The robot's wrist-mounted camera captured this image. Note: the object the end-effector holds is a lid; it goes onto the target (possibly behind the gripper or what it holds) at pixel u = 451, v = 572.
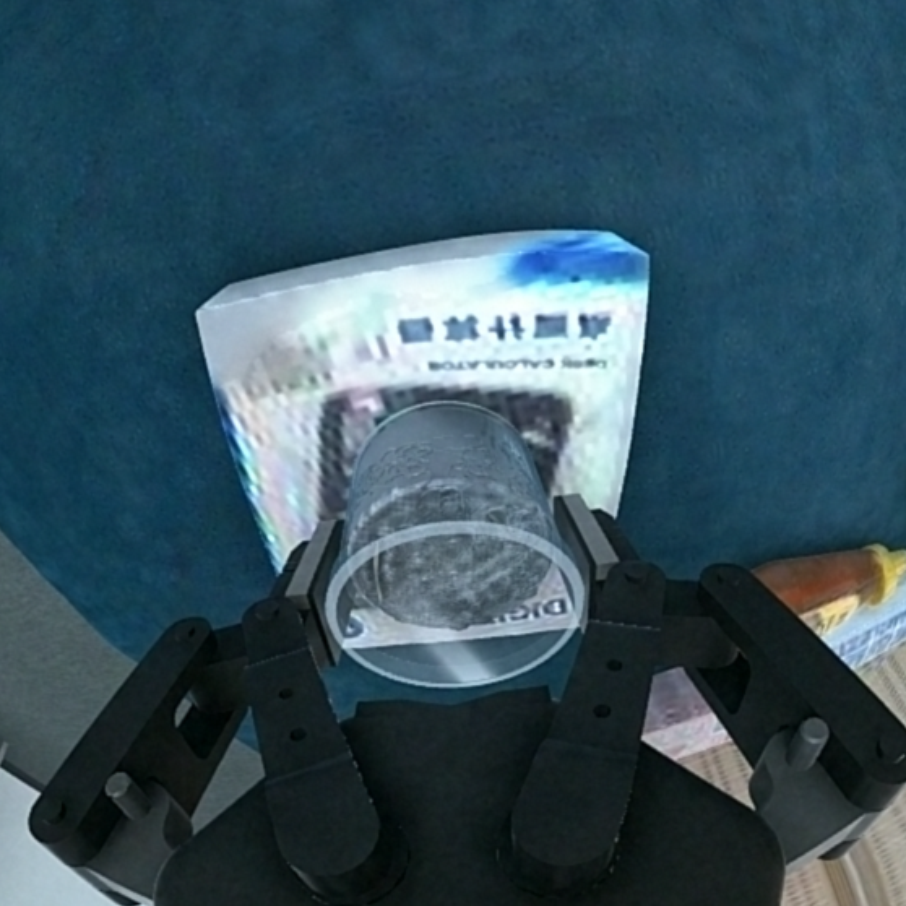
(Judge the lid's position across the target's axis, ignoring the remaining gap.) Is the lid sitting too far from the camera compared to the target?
No
